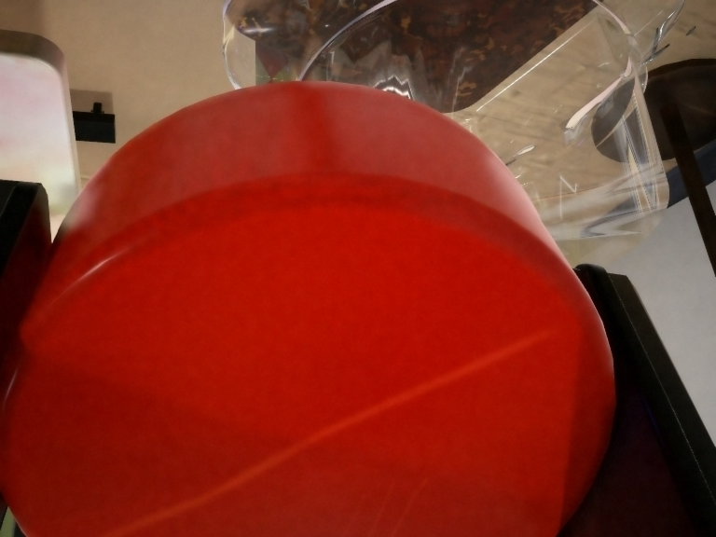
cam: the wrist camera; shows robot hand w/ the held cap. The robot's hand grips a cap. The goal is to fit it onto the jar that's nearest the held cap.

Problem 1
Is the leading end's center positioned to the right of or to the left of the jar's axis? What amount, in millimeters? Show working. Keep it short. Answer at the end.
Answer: Leading end at (306, 323), jar at (479, 239)
Gap along the axis ≈ 15.3 mm
Pushed straight on, it lands at (301, 206)
Its miss has a component of 173.0 px to the left
Scale that way ≈ 7.68 px/mm
Offset = 173.0 / 7.68 = 22.5 mm
=> left, 22.5 mm
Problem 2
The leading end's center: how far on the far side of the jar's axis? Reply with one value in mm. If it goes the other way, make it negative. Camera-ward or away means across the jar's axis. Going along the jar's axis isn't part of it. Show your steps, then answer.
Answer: Leading end at (306, 323), jar at (479, 239)
Gap along the axis ≈ 15.3 mm
Pushed straight on, it lands at (301, 206)
Its miss has a component of 52.4 px nearer to the camera
Scale that way ≈ 3.61 px/mm
Offset = 52.4 / 3.61 = 14.5 mm
=> -14.5
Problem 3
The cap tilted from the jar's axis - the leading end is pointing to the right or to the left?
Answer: left
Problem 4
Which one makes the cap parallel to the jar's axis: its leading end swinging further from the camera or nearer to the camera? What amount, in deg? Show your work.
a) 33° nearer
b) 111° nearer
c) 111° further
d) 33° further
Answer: If it were straight, the cap would be seen about 69° from end-on
It's seen about 36° from end-on
Its rear end leans 69 - 36 = 33° nearer to the camera, so its leading end points further from the camera
=> a
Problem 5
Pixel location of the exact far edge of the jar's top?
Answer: (471, 306)
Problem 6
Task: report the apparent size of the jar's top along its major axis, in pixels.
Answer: 377 px
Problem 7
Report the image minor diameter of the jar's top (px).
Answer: 166 px
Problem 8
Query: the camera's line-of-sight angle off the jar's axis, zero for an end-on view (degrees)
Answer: 64°
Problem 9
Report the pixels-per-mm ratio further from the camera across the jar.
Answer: 3.3
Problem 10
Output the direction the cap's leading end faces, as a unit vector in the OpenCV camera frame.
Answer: [-0.12, -0.52, 0.84]
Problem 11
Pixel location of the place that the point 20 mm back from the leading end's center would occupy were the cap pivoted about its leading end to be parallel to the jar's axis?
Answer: (315, 507)
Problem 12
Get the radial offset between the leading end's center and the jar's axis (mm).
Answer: 26.8 mm
